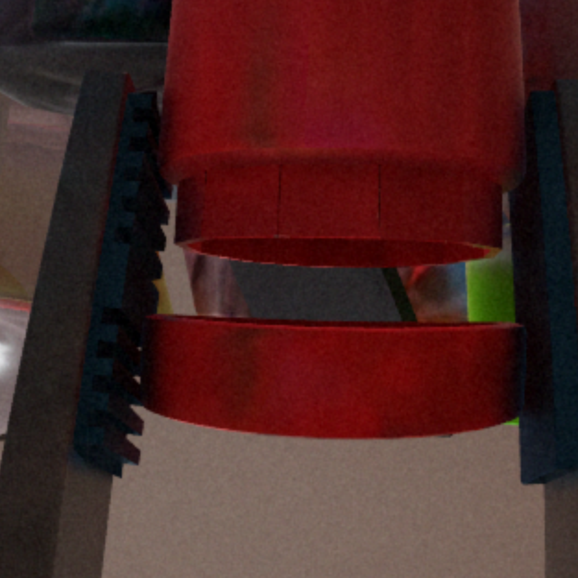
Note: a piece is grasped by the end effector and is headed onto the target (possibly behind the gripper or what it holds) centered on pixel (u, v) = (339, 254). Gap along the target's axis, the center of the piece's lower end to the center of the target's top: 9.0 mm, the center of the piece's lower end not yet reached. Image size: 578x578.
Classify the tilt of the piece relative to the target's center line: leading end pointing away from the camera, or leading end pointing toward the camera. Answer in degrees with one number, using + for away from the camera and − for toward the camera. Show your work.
If it were straight, the piece would be seen about 89° from end-on
It's seen about 91° from end-on
Its rear end leans 91 - 89 = 2° away from the camera, so its leading end points toward the camera
Answer: -2
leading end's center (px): (334, 323)
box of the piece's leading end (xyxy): [143, 313, 526, 328]
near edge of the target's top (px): (340, 236)
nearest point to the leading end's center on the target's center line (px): (336, 323)
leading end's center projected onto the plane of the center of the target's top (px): (336, 254)
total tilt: 2 deg
